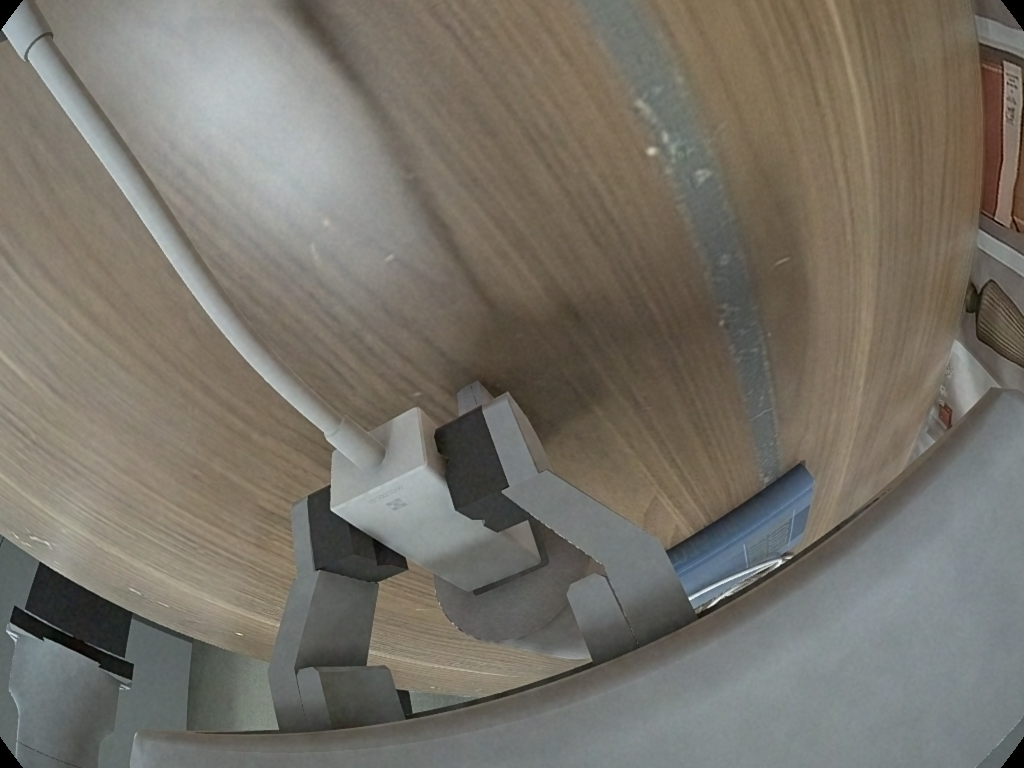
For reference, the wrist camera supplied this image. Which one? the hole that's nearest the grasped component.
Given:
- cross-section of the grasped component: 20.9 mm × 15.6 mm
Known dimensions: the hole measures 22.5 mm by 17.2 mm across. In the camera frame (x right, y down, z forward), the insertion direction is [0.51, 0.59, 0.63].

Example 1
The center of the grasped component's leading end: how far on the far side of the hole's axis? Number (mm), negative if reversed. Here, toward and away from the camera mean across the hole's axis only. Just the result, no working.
0.1
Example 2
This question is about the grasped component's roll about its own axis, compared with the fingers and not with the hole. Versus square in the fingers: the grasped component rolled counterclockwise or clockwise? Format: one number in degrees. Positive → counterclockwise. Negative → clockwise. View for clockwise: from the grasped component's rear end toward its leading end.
-1
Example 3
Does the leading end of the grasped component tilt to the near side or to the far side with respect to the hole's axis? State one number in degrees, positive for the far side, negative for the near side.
6
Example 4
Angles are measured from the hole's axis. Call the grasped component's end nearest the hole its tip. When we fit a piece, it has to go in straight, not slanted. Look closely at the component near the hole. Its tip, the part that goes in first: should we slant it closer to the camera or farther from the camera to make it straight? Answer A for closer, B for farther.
A
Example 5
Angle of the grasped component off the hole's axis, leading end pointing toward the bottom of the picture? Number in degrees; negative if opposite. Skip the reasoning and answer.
3
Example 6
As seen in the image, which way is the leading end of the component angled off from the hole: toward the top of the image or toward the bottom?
bottom
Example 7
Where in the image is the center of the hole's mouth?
(503, 552)
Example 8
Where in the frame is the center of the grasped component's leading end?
(497, 552)
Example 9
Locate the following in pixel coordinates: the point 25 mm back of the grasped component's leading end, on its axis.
(445, 514)
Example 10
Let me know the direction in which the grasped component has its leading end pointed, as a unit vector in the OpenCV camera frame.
[0.41, 0.62, 0.67]
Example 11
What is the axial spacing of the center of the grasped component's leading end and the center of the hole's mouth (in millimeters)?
2.4
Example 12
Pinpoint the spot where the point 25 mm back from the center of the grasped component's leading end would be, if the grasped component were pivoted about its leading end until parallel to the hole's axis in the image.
(434, 514)
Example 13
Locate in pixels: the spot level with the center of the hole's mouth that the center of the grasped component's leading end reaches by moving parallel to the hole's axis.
(501, 554)
